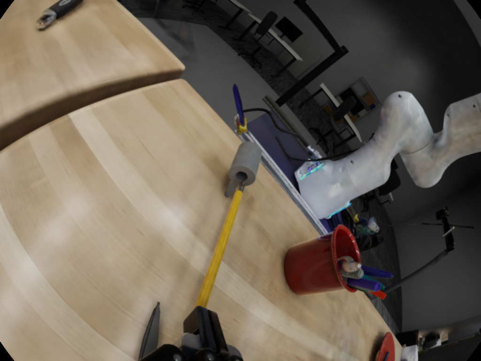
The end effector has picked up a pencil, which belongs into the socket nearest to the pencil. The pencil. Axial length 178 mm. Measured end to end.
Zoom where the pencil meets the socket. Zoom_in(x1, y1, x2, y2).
zoom_in(190, 130, 290, 230)
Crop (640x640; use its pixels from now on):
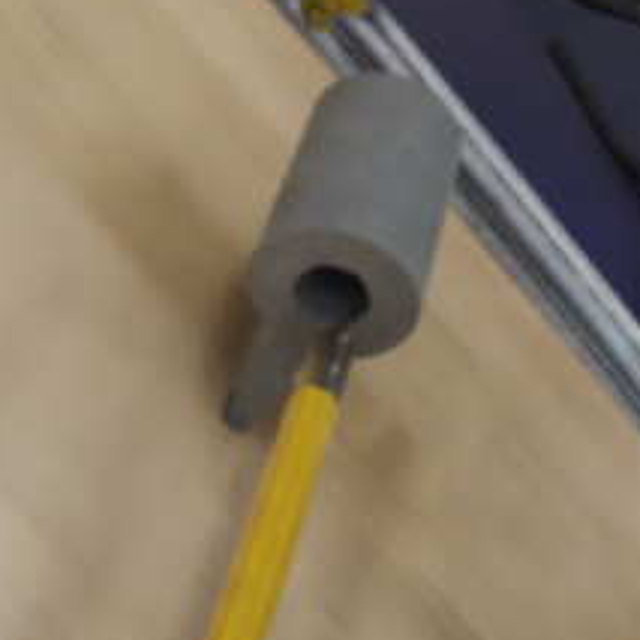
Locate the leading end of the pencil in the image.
(336, 337)
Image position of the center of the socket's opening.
(332, 296)
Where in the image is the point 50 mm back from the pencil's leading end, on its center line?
(253, 586)
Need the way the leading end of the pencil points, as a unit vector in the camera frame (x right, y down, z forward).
[0.23, -0.67, 0.71]
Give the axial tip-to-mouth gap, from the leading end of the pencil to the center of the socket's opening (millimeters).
6.4 mm
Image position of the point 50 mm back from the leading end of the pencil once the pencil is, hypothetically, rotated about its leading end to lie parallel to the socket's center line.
(256, 591)
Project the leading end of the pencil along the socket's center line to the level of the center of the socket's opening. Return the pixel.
(345, 310)
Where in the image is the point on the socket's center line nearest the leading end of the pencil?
(323, 323)
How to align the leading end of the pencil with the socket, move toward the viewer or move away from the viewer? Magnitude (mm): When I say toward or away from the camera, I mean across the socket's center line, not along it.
toward, 2.3 mm
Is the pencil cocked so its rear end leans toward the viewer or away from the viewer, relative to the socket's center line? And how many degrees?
toward, 1°
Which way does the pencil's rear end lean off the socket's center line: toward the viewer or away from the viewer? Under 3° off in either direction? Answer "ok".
ok
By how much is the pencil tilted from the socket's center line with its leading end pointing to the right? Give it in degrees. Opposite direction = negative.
1
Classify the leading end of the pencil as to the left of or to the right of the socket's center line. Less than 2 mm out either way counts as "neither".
right
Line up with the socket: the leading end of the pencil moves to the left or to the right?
left
